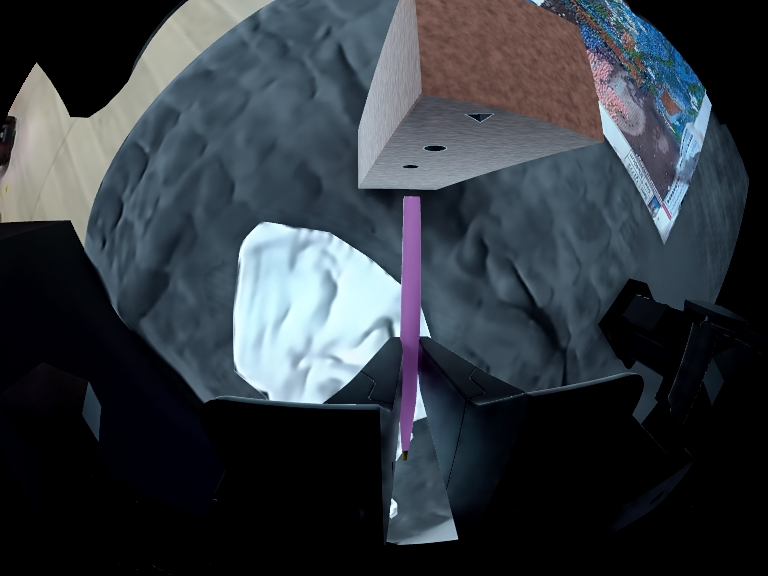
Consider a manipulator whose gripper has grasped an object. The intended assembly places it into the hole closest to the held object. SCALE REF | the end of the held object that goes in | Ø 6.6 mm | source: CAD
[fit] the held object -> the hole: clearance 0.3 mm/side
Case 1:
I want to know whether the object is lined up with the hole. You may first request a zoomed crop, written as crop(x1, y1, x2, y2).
crop(320, 140, 490, 310)
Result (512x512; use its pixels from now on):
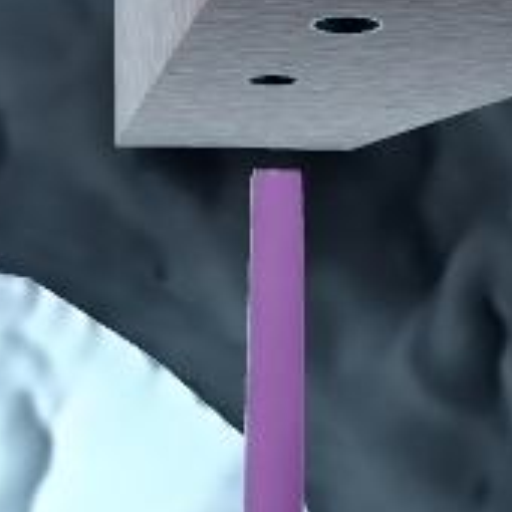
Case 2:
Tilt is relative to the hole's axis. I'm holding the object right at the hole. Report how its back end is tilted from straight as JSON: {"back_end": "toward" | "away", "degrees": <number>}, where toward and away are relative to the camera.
{"back_end": "away", "degrees": 6}
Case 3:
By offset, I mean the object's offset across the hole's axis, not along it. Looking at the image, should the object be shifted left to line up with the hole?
No
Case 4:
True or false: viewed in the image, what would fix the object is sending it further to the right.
True
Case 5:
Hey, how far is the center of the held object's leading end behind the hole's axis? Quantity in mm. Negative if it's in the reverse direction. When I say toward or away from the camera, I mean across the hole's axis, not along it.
-2
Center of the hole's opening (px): (346, 25)
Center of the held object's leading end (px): (276, 170)
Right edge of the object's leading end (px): (302, 170)
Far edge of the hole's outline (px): (345, 33)
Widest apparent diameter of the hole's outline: 65 px
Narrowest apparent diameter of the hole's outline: 17 px
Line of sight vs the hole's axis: 74°
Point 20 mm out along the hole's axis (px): (350, 203)
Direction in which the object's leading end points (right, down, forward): [-0.01, -0.95, -0.31]
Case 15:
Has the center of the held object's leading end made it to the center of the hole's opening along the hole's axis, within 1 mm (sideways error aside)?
No
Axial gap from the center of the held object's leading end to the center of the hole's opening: 17 mm
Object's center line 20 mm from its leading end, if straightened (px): (277, 356)
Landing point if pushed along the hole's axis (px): (273, 21)
